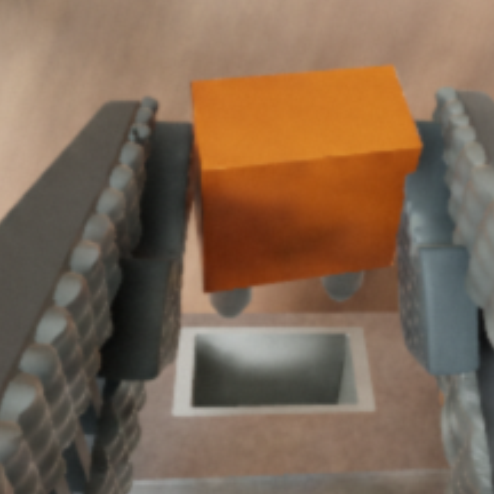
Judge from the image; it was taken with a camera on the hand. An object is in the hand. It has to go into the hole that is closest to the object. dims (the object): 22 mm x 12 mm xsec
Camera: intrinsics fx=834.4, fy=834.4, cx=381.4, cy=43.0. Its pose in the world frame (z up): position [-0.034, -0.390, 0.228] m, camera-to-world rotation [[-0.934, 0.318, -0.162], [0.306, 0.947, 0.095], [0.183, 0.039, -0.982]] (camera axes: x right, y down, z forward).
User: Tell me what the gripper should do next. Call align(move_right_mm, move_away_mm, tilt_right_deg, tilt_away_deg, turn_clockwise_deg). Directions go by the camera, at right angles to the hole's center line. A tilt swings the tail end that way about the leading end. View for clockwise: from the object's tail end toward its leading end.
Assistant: align(-0.4, 3.7, 0, 16, 8)

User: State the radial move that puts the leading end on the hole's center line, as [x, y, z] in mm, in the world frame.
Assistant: [-0.7, -1.4, -3.4]

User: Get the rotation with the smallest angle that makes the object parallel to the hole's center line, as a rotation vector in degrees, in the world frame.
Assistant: [14, -7, -2]

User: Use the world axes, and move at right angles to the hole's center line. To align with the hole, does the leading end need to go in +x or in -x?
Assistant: -x

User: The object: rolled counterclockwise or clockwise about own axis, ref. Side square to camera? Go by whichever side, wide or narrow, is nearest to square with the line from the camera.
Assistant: Counterclockwise
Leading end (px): (285, 298)
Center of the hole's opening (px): (274, 368)
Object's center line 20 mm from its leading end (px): (295, 206)
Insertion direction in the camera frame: [-0.14, 0.89, 0.44]
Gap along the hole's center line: 17 mm
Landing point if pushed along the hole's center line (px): (274, 389)
